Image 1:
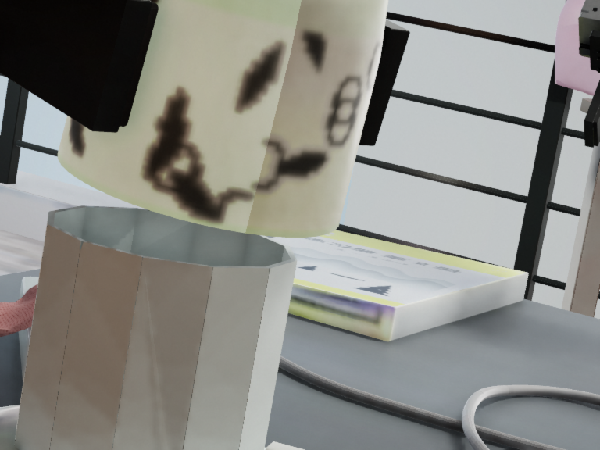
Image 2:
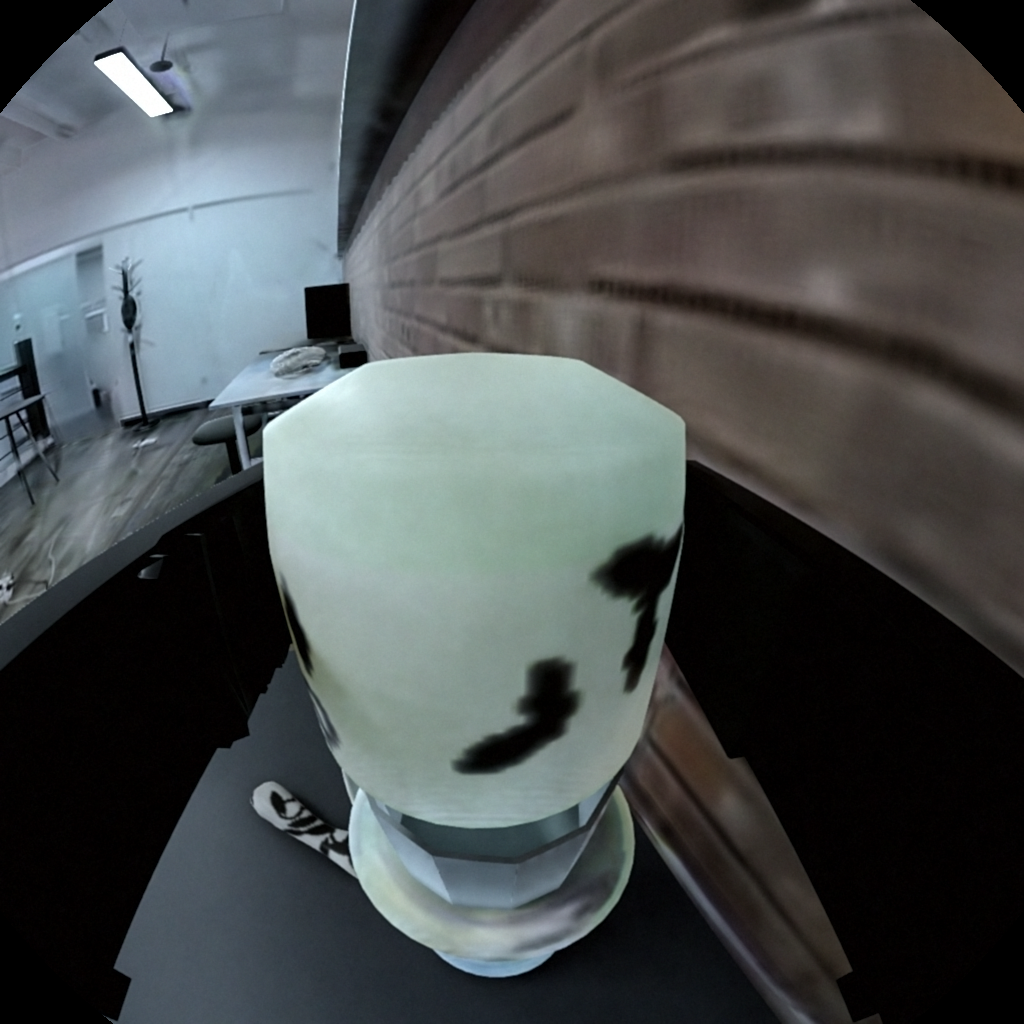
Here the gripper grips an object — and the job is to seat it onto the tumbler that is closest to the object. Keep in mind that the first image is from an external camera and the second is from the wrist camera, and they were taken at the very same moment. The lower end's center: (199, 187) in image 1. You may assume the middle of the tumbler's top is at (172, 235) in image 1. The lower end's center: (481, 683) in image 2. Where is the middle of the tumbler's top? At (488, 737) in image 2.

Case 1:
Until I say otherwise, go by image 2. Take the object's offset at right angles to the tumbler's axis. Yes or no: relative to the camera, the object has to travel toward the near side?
Yes
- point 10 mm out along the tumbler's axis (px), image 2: (488, 710)
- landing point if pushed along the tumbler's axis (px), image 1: (190, 241)
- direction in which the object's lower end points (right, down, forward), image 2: [-0.01, 0.92, 0.39]
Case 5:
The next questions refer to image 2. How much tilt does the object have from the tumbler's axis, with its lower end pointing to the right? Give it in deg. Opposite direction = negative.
1
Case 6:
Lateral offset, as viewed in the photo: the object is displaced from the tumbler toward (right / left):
Left
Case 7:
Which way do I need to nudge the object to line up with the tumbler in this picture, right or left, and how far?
Right, 1.3 mm
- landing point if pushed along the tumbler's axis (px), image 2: (482, 718)
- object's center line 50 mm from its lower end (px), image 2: (474, 432)
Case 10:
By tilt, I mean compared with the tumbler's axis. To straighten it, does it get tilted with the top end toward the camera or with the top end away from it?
Top toward
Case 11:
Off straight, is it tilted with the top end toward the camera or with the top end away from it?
Top away
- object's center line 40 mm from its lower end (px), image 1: (242, 16)
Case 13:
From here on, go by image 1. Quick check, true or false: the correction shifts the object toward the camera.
False
